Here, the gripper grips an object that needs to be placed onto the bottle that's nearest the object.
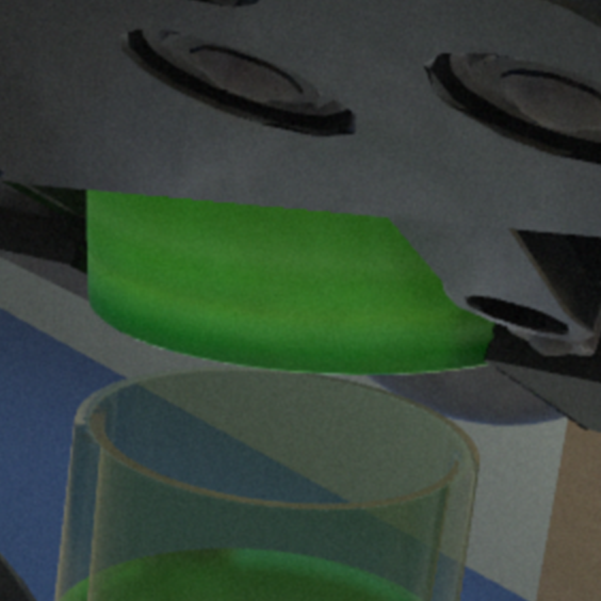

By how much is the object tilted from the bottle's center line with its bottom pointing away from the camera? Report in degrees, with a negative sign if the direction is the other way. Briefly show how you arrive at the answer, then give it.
Bottom at [338, 304]
10 mm back along its center line: [341, 149]
If it were straight, that would be at [356, 152]
The difference has a component of 0.7 px away from the camera
At about 3.32 px/mm, that's 0.7 / 3.32 = 0.2 mm
Its top leans asin(0.2 / 10) = 1° that way, so its bottom points towards the camera
Final answer: -1

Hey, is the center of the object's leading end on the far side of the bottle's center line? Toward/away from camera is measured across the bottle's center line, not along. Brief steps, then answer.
Bottom at [338, 304], bottle at [284, 433]
Gap along the axis ≈ 7.6 mm
Pushed straight on, it lands at [325, 413]
Its miss has a component of 24.5 px away from the camera
Scale that way ≈ 5.49 px/mm
Offset = 24.5 / 5.49 = 4.5 mm
Final answer: yes

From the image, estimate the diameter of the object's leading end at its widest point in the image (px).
484

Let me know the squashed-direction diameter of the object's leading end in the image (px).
128

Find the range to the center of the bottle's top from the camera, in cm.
11.1 cm
